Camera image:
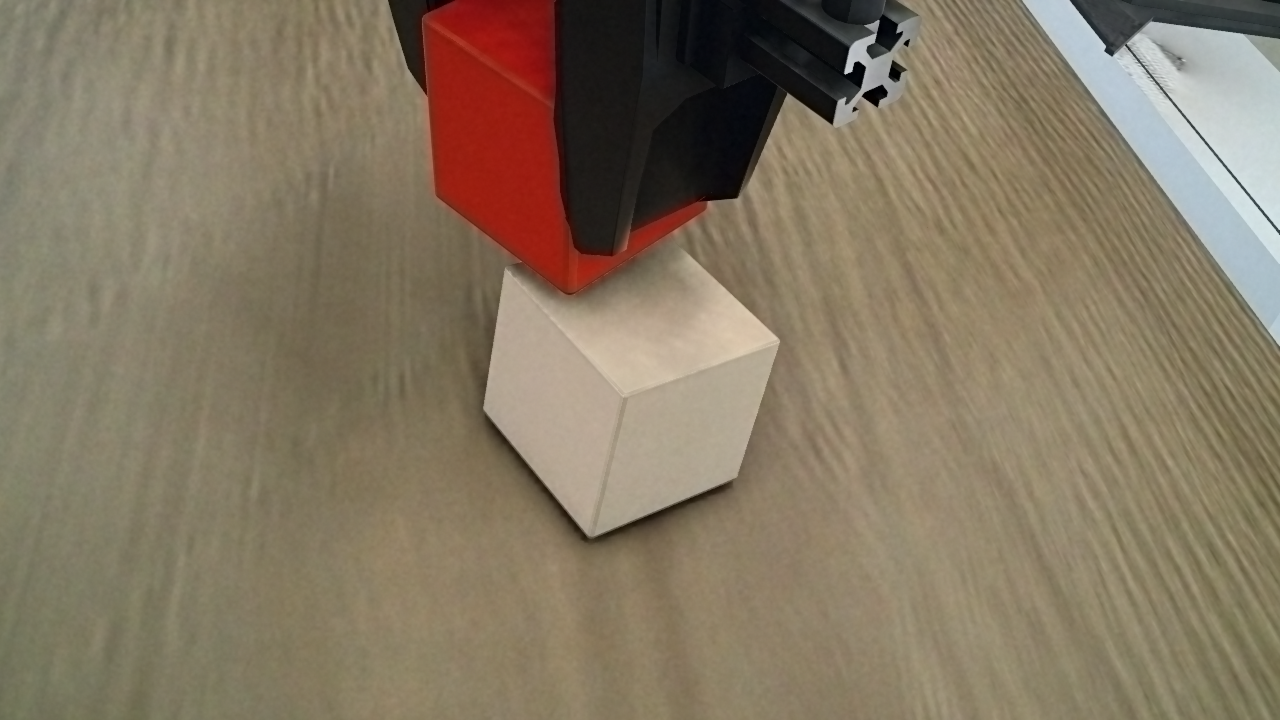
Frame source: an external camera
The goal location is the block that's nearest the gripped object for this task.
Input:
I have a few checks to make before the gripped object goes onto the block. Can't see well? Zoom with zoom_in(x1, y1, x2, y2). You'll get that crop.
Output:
zoom_in(250, 0, 870, 620)
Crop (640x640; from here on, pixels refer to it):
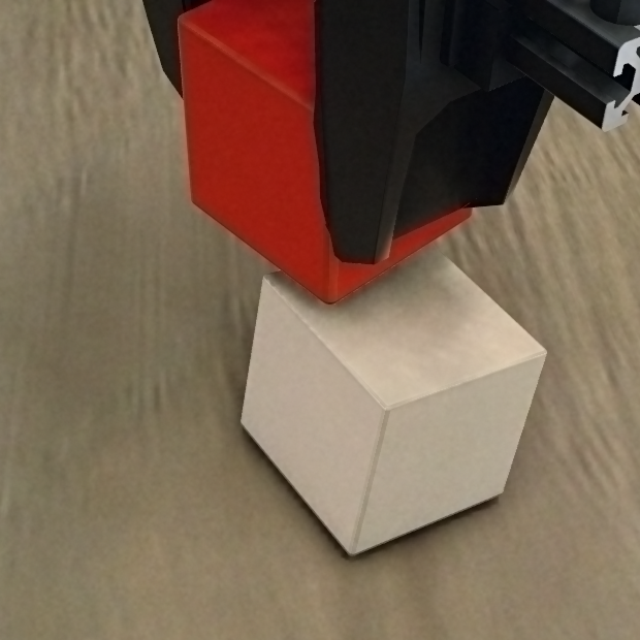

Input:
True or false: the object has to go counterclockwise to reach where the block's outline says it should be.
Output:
False.

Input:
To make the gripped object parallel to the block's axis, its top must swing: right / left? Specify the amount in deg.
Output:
Right, 7°

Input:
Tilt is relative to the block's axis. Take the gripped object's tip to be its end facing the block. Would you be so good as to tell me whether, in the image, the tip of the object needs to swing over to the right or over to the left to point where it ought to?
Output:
It needs to swing 7° over to the left.

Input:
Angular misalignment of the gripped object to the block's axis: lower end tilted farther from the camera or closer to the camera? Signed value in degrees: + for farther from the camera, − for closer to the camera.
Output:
8

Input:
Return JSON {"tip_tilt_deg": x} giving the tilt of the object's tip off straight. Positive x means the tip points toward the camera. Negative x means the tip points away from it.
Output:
{"tip_tilt_deg": -8}

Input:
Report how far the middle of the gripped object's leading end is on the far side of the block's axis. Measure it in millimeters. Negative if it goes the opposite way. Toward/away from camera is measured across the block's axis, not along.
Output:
12.8

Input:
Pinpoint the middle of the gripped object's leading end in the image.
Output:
[331, 209]

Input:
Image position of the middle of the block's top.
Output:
[405, 311]

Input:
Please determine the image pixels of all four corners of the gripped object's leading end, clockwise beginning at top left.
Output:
[187, 202], [333, 121], [475, 216], [330, 311]

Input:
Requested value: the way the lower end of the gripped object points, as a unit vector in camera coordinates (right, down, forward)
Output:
[-0.05, 0.68, 0.73]

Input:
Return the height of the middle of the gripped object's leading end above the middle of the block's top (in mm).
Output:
5.3 mm

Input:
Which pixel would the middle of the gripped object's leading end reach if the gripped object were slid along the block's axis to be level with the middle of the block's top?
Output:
[325, 239]
